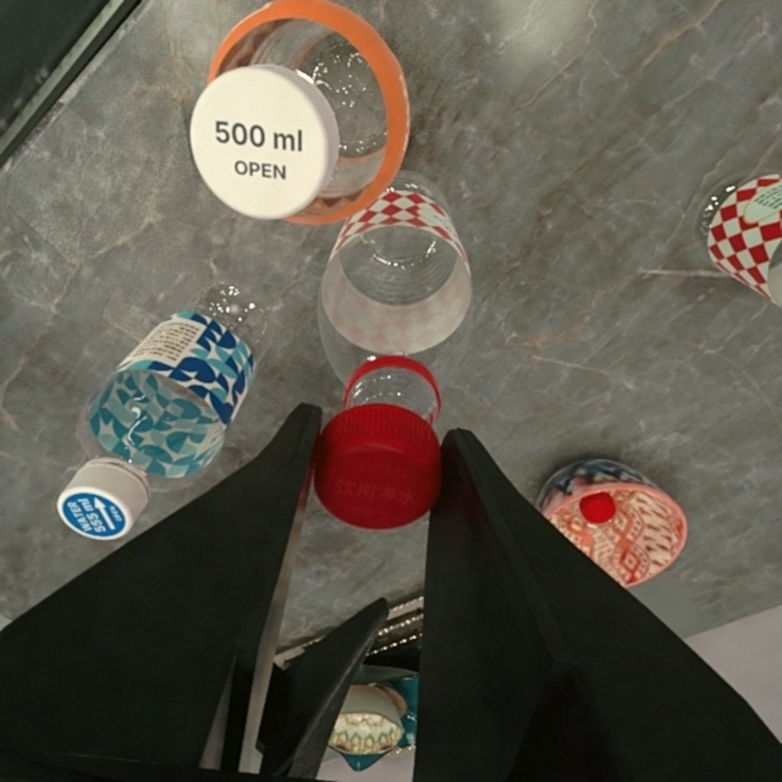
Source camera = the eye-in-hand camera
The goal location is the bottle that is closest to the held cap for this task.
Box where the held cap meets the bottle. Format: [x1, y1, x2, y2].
[230, 270, 500, 540]
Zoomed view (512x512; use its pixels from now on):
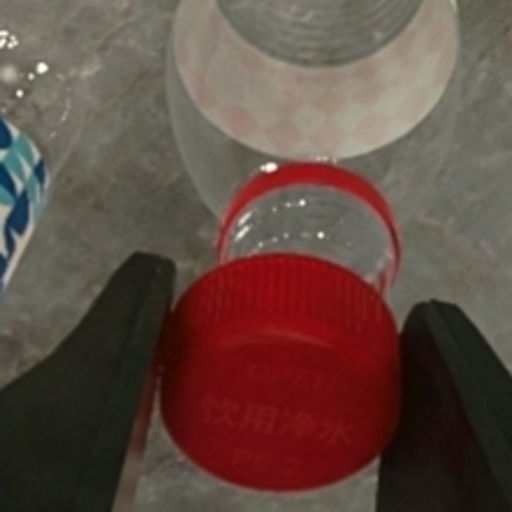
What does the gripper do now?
Swing the held cap's rear end 3 deg to the near side, pivoting on its leading end. Shift the held cap 2.9 mm right and 7.6 mm to the far side. Then guide it straight on.
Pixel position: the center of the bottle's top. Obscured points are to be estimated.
(306, 303)
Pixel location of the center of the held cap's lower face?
(282, 344)
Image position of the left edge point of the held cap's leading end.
(166, 339)
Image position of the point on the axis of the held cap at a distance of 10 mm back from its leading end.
(279, 403)
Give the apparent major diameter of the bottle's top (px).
166 px
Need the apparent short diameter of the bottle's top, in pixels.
133 px
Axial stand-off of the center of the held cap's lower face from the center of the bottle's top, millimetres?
19.2 mm
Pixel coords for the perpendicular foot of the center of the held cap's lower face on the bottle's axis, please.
(303, 393)
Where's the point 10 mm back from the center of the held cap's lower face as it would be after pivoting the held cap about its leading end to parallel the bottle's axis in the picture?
(279, 399)
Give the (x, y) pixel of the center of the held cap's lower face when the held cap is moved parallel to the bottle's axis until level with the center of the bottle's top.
(288, 258)
